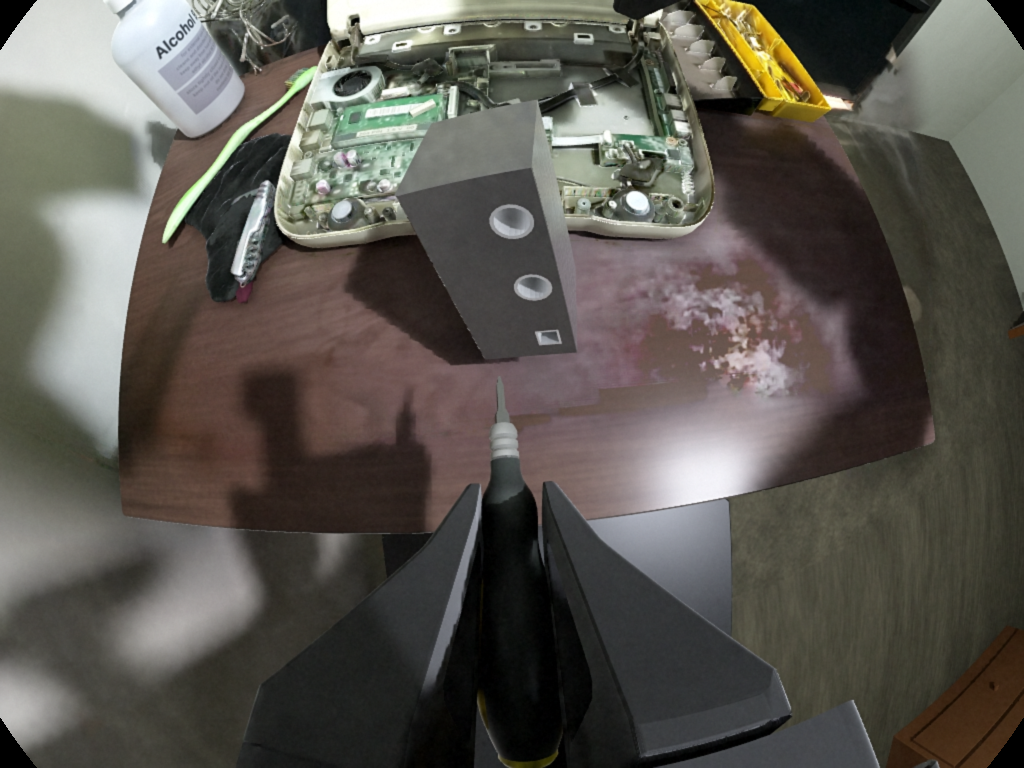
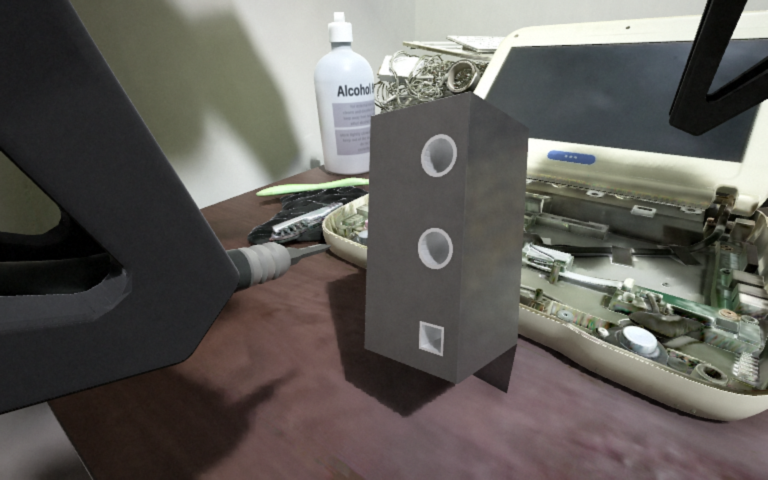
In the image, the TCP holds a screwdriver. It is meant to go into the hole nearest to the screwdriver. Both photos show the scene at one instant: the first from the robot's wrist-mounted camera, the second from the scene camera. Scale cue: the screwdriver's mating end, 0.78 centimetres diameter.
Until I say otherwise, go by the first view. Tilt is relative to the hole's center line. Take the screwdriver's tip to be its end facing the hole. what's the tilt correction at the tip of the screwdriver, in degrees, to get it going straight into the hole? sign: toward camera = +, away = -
-5°
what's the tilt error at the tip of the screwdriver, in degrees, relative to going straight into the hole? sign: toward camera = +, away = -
+5°
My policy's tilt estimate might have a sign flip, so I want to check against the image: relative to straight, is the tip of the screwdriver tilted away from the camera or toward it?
The tip is tilted toward the camera.
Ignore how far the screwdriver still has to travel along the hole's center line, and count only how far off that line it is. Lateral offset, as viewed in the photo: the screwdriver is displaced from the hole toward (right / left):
Left
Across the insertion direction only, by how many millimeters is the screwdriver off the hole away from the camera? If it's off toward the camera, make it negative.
+0.8 mm
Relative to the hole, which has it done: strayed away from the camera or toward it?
away
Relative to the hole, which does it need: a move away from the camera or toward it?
toward
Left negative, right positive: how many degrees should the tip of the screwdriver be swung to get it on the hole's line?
9°
